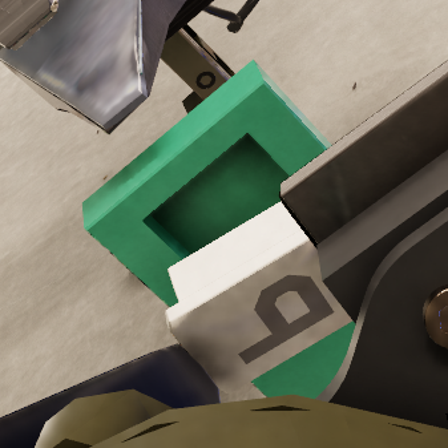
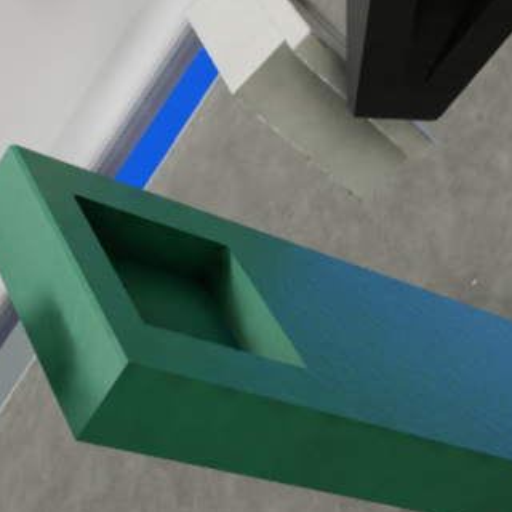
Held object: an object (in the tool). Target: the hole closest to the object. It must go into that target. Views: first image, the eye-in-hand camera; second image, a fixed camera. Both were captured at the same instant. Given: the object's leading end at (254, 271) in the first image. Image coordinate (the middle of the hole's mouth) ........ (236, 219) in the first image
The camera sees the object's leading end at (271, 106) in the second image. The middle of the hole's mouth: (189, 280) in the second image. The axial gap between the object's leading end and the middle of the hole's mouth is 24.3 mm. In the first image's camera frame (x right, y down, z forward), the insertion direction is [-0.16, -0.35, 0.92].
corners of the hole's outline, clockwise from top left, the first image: (141, 220), (247, 132), (328, 217), (225, 301)
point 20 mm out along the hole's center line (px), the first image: (255, 275)
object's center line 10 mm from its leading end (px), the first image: (272, 312)
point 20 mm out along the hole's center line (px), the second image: (277, 150)
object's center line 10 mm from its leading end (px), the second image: (331, 44)
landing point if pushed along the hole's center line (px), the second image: (164, 267)
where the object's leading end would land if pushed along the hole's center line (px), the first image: (231, 203)
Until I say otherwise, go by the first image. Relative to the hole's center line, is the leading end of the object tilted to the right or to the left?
left
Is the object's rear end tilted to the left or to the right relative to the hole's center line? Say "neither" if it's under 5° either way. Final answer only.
neither
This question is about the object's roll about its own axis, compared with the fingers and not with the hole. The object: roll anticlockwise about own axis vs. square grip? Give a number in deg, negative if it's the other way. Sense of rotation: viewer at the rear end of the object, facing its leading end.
-7
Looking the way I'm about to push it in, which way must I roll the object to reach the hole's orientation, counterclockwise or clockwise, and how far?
Counterclockwise, 10°.
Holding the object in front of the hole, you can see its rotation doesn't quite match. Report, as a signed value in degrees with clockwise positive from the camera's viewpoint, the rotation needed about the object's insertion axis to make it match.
-10 degrees
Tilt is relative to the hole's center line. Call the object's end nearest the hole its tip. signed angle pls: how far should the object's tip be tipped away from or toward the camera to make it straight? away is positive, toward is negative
+12°
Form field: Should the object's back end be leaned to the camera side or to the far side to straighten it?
The back end should be leaned 12° to the camera side.
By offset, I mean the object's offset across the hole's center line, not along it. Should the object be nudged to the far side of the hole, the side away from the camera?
Yes
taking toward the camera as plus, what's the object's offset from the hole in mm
+3.6 mm
